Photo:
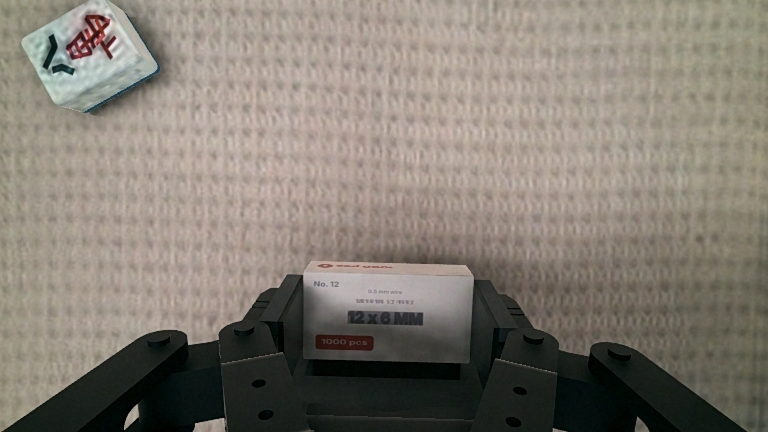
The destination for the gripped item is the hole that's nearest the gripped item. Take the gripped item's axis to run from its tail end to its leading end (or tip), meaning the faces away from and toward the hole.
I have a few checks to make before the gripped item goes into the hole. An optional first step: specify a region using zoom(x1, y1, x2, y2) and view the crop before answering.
zoom(240, 152, 520, 432)
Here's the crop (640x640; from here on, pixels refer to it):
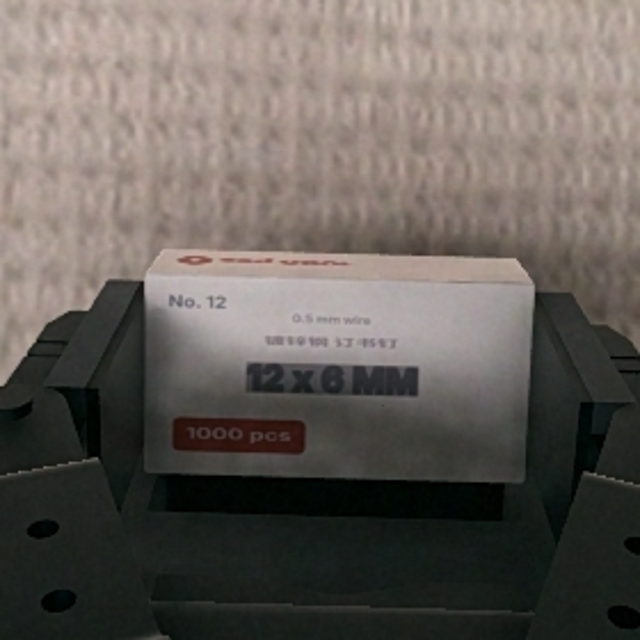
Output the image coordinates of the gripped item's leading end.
[334, 456]
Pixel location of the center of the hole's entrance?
[334, 484]
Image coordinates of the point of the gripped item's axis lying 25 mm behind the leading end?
[338, 297]
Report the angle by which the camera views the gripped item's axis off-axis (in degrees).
65°
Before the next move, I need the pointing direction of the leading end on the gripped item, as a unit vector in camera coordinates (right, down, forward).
[-0.03, 0.99, 0.13]
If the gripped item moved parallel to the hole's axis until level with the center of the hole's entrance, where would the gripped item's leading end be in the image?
[333, 497]
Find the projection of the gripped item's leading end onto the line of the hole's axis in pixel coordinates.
[336, 444]
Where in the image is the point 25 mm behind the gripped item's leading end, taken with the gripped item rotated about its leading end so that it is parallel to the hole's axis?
[338, 306]
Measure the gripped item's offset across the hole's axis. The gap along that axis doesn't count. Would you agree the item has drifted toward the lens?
Yes
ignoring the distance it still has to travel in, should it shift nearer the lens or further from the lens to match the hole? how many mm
further from the lens, 4 mm
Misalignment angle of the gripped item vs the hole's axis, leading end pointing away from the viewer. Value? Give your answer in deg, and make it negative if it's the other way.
-9
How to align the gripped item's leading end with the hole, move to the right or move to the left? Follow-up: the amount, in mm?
0 mm
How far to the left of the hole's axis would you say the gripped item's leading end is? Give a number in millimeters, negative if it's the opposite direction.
0
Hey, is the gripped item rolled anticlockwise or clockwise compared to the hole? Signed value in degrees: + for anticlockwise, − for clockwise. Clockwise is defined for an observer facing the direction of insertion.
0
